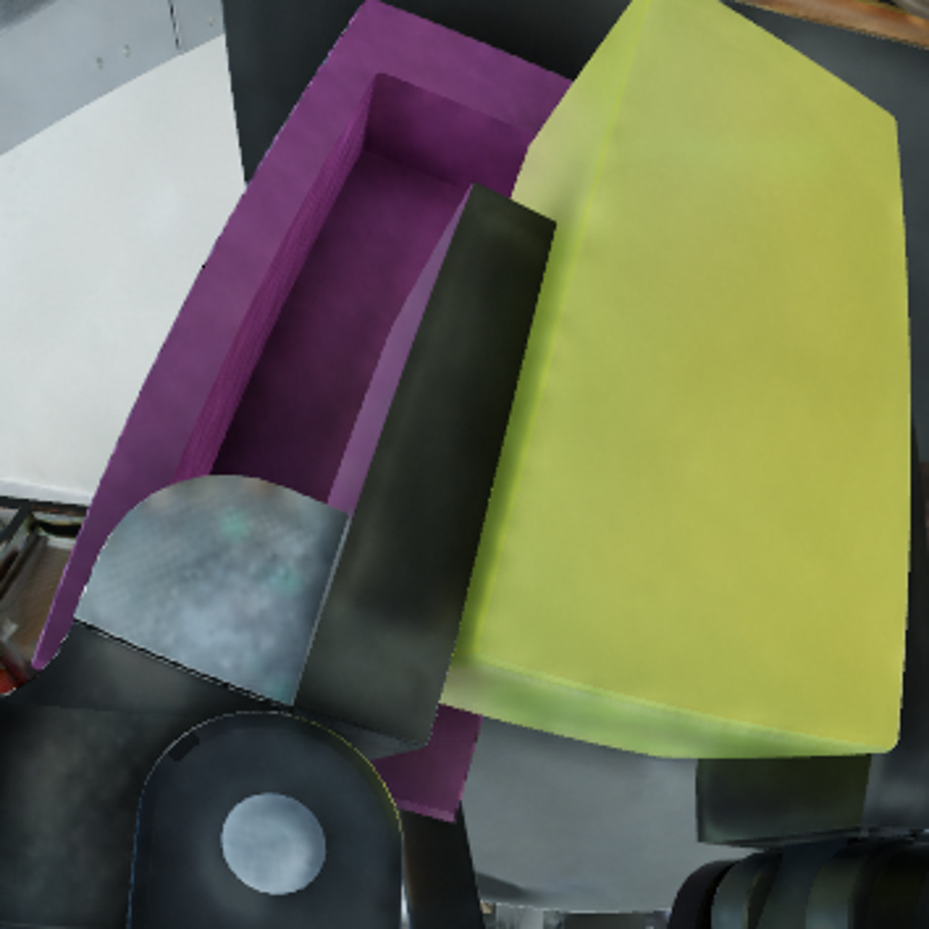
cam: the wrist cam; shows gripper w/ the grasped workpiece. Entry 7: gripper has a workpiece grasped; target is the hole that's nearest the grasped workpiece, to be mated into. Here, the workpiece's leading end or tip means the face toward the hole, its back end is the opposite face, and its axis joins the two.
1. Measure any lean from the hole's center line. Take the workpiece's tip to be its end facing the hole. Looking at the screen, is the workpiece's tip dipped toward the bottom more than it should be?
Yes
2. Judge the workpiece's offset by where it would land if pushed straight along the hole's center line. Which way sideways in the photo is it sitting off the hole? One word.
right
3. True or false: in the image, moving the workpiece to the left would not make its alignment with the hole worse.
True
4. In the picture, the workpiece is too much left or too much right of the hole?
Too much right
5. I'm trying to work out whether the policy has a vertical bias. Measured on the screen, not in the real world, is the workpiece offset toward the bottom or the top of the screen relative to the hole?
Bottom
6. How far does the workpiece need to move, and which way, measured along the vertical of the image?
12 mm toward the top
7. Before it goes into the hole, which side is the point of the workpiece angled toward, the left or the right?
It's angled toward the left.
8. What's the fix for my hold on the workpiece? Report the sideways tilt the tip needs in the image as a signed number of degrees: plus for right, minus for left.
7.3°
